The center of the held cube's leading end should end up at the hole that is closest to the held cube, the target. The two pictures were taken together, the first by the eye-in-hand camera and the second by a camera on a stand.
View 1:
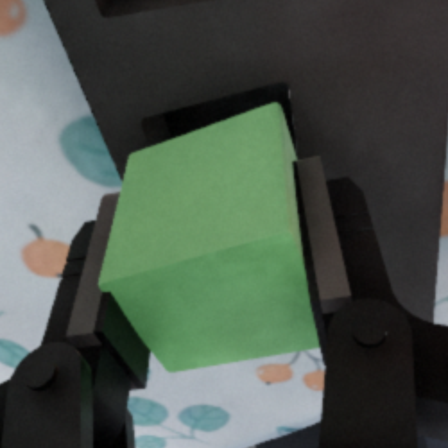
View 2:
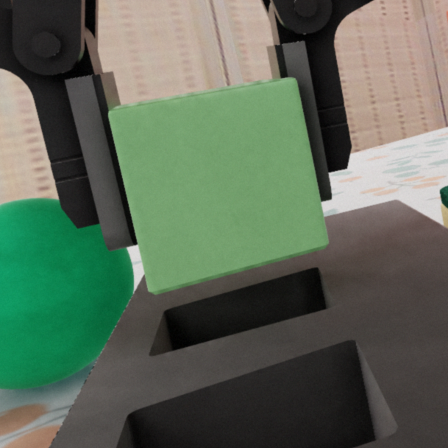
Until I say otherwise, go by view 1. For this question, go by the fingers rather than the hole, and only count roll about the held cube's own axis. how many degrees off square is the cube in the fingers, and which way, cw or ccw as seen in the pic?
4.8° ccw

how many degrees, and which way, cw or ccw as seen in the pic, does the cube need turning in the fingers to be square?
4.8° cw

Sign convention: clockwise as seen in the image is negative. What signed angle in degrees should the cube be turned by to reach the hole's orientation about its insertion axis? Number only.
-6.3

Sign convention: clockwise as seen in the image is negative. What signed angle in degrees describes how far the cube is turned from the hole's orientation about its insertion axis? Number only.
6.3

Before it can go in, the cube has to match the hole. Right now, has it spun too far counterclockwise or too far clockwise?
counterclockwise

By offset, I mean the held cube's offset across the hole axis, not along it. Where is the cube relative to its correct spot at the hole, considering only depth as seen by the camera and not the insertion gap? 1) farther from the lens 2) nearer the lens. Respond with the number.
2

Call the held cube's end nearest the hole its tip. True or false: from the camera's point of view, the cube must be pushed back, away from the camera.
True

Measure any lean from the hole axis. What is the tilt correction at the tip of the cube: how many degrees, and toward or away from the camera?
2.5° away from the camera
